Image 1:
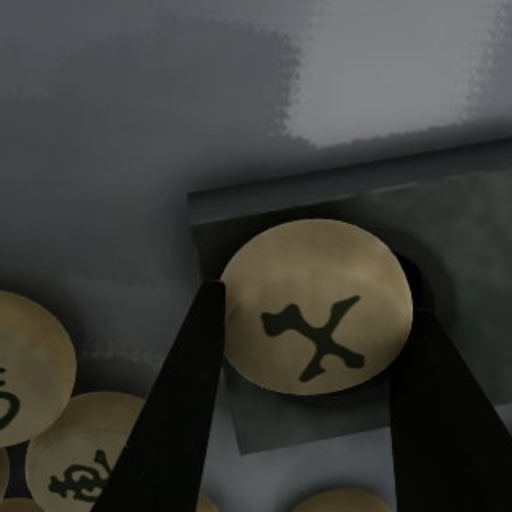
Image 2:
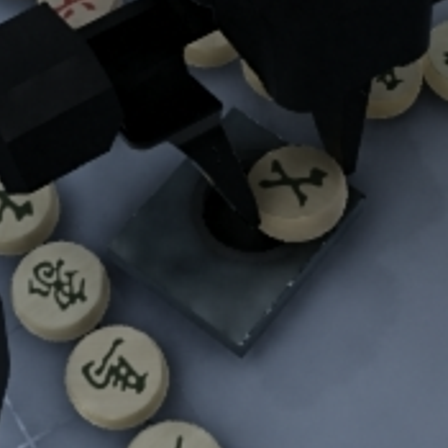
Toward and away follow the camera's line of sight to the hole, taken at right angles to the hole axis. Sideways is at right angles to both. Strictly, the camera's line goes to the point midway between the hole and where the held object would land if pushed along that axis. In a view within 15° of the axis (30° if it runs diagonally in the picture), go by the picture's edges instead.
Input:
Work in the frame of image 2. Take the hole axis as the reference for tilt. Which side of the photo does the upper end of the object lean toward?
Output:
The left.
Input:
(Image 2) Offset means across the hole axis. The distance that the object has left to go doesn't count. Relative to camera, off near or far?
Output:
Near
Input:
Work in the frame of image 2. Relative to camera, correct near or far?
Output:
Far
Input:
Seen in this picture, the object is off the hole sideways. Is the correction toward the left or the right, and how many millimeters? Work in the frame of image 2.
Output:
Toward the left, 16 mm
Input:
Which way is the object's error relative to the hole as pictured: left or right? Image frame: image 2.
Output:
Right
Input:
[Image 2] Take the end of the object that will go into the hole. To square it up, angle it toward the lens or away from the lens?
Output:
Away from the lens
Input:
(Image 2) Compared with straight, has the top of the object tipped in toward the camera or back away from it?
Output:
It has tipped 12 degrees back away from the camera.
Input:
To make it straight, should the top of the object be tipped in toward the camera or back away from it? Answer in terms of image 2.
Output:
It should be tipped 12 degrees in toward the camera.
